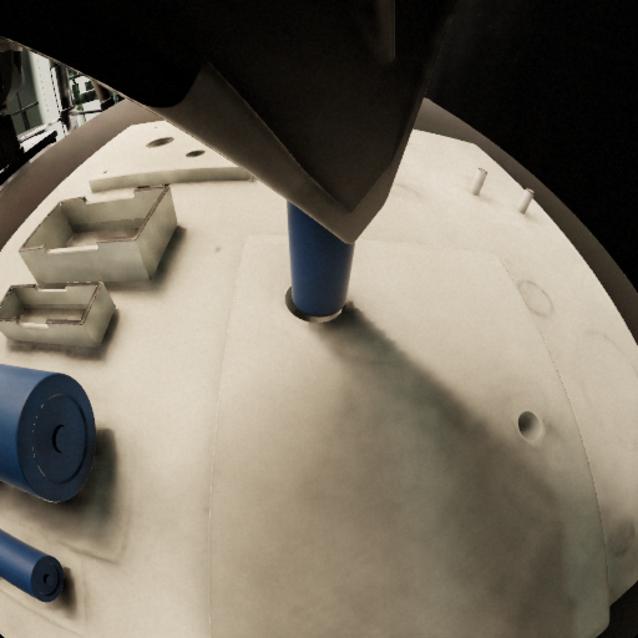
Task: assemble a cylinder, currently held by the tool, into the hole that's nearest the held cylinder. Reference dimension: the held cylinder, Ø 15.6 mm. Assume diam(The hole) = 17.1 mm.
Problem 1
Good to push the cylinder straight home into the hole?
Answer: Not yet. Tilt the cylinder's top 3° right and 5° to the far side, pivoting on its lower end. Move the cylinder 1 mm left and 1 mm to the far side. Then slide it straight in.
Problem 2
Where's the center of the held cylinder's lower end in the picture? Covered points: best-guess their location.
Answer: (319, 295)
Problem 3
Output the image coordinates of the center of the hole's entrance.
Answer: (314, 299)
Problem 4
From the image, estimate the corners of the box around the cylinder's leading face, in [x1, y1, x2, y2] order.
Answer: [292, 275, 346, 318]
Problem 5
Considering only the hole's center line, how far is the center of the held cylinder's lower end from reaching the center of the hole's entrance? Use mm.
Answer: 3 mm
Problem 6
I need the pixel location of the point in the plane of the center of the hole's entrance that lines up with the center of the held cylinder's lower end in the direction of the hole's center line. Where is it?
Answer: (318, 301)
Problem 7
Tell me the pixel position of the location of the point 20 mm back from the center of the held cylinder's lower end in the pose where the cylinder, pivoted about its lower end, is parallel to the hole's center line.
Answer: (327, 239)
